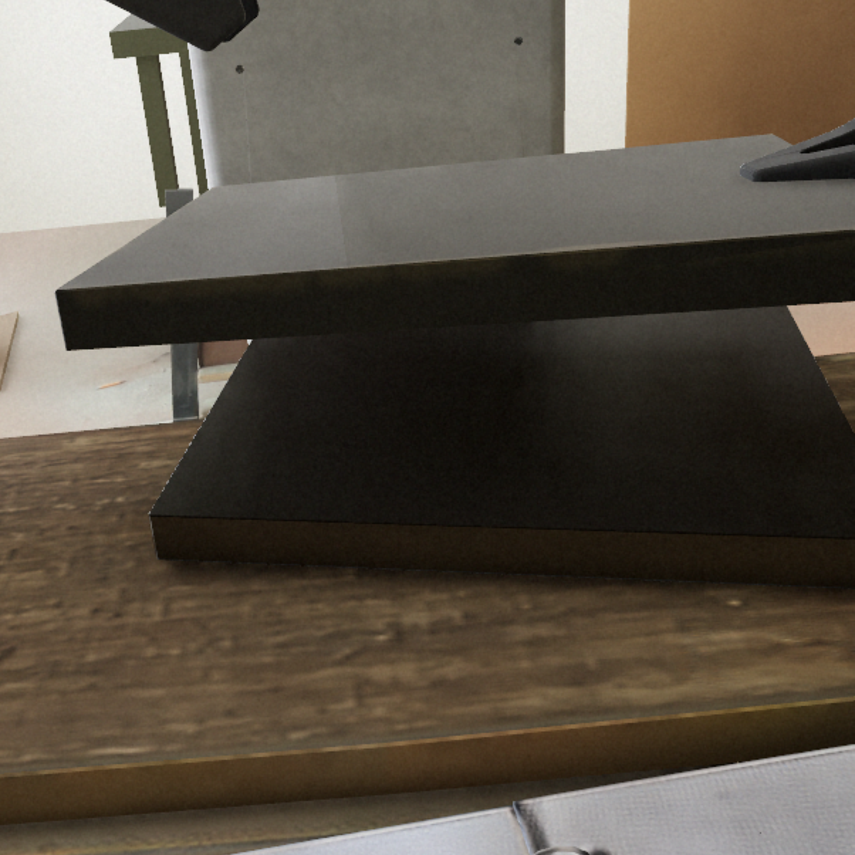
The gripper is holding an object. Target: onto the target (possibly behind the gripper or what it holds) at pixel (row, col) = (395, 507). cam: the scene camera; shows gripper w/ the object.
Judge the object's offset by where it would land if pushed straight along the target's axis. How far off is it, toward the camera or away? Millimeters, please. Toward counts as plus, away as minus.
-4.7 mm
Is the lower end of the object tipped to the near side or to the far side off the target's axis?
Near side
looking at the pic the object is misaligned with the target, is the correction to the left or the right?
to the right
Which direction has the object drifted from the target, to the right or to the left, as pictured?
It has drifted to the left.
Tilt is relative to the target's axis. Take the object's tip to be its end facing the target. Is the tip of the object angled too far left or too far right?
Too far right
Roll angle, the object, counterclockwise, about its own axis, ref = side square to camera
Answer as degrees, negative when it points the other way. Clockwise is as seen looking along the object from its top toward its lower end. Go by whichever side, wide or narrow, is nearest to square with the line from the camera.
-3
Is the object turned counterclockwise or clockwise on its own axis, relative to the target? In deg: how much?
2° counterclockwise
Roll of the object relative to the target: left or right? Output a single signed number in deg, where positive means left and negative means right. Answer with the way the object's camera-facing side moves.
-2
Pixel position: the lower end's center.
(474, 252)
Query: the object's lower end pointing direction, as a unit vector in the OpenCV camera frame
[0.12, 0.95, 0.29]
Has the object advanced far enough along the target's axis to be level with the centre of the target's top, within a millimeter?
No
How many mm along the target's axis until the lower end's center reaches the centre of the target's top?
46.8 mm
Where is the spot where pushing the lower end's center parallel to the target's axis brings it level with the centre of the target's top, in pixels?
(478, 389)
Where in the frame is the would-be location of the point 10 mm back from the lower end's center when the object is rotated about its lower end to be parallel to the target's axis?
(472, 220)
